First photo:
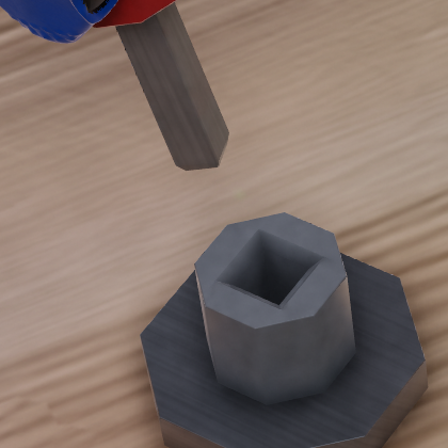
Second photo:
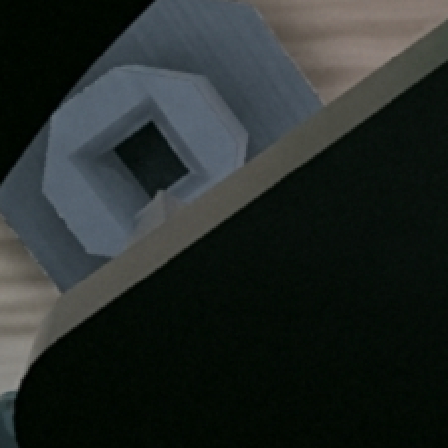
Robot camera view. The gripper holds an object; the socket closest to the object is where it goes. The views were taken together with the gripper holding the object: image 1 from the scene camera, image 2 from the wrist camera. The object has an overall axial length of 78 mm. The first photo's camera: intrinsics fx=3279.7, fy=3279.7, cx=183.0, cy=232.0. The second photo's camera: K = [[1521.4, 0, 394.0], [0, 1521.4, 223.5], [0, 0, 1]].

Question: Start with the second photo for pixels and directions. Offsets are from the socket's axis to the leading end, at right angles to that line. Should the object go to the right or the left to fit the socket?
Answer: It should go to the left.
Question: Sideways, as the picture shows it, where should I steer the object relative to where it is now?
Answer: Further left
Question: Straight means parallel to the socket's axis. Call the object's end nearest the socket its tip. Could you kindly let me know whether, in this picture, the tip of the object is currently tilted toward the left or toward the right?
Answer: The tip is tilted toward the left.
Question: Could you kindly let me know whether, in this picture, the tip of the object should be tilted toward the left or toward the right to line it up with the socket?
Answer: The tip should be tilted toward the right.
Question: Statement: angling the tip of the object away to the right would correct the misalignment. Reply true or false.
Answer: true
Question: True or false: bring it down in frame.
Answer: False
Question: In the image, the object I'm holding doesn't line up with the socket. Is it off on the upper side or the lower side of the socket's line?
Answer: lower
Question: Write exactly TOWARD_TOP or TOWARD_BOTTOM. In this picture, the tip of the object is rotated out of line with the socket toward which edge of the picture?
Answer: TOWARD_TOP
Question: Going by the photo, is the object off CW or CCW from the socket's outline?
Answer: It's off 21.6° CCW.
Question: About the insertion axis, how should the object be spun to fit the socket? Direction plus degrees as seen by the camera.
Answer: CW 21.6°
